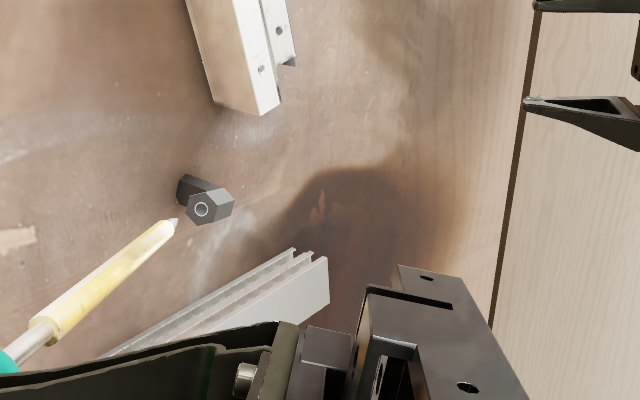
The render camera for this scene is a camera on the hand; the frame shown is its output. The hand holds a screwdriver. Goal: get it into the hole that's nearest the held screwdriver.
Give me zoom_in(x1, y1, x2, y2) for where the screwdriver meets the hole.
zoom_in(110, 160, 220, 270)
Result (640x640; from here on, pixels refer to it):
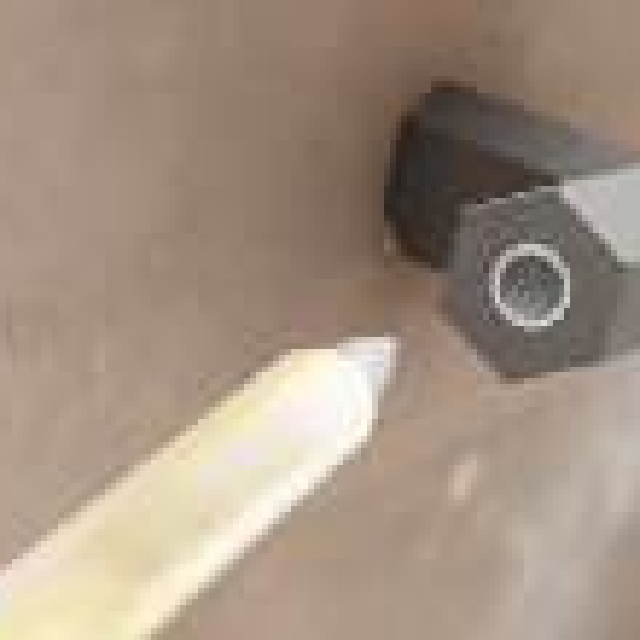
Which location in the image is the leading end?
[386, 348]
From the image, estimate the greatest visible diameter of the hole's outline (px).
71
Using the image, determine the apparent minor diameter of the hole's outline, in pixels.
65
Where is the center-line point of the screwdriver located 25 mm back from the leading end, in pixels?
[319, 403]
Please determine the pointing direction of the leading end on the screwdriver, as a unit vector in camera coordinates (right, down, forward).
[0.01, -0.16, 0.99]
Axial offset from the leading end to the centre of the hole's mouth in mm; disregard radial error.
31.4 mm
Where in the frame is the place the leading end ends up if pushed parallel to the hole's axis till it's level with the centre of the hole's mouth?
[515, 306]
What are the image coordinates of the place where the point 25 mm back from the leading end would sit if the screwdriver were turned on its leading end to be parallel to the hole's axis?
[266, 386]
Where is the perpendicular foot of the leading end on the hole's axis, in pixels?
[403, 326]
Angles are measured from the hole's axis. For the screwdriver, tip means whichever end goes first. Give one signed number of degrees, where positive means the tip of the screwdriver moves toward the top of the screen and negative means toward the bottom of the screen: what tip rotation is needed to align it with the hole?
-6
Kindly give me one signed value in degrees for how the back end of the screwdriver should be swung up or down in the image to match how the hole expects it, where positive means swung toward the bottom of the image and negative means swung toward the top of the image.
-6°
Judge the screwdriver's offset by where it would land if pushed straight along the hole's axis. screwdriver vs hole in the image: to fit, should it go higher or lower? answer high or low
high
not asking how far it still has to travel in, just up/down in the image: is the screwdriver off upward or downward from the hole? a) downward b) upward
a
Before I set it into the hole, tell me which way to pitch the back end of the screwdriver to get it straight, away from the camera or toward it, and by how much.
Away from the camera by 9°
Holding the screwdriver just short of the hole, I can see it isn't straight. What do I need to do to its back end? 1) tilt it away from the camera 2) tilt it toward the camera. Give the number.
1
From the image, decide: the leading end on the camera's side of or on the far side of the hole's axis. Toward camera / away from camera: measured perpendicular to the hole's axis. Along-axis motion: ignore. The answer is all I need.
far side
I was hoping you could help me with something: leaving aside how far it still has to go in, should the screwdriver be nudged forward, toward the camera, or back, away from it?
forward
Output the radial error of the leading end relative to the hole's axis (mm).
2.6
